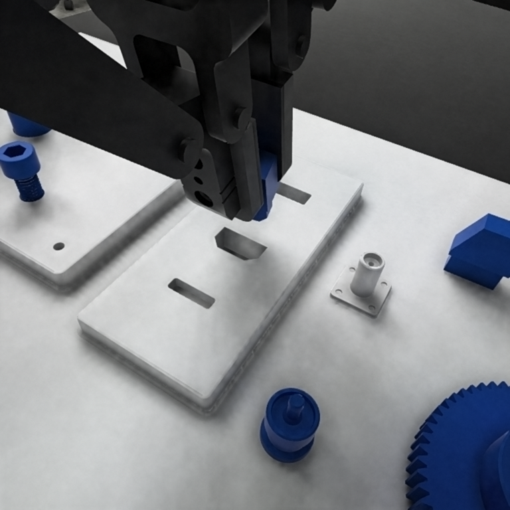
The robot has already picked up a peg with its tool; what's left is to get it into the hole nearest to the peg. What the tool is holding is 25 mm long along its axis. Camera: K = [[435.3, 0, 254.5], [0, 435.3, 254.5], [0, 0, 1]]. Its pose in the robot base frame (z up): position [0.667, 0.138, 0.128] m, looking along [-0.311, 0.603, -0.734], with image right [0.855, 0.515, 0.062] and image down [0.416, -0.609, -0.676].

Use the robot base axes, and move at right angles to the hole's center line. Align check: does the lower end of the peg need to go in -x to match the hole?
No
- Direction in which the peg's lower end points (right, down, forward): [0.07, 0.52, 0.85]
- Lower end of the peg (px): (246, 208)
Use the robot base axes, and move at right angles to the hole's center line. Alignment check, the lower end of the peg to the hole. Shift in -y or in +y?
-y
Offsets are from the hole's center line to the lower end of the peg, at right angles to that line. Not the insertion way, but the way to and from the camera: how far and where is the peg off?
8 mm too far from the camera
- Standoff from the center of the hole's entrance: 11 mm
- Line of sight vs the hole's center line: 43.9 degrees
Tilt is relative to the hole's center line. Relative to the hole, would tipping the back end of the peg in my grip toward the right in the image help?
Yes
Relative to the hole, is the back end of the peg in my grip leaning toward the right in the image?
No
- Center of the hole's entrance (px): (238, 244)
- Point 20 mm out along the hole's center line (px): (240, 202)
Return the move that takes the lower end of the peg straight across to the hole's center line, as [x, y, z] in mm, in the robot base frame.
[1.9, -7.9, 0.0]
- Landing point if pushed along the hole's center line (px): (245, 230)
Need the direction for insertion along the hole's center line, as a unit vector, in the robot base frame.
[0.00, 0.00, -1.00]
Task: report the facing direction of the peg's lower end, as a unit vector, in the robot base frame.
[0.01, 0.23, -0.97]
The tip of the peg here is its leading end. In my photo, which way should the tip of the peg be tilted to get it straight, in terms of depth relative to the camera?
Toward the camera
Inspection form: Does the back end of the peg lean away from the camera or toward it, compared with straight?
The back end leans 11.4° toward the camera.
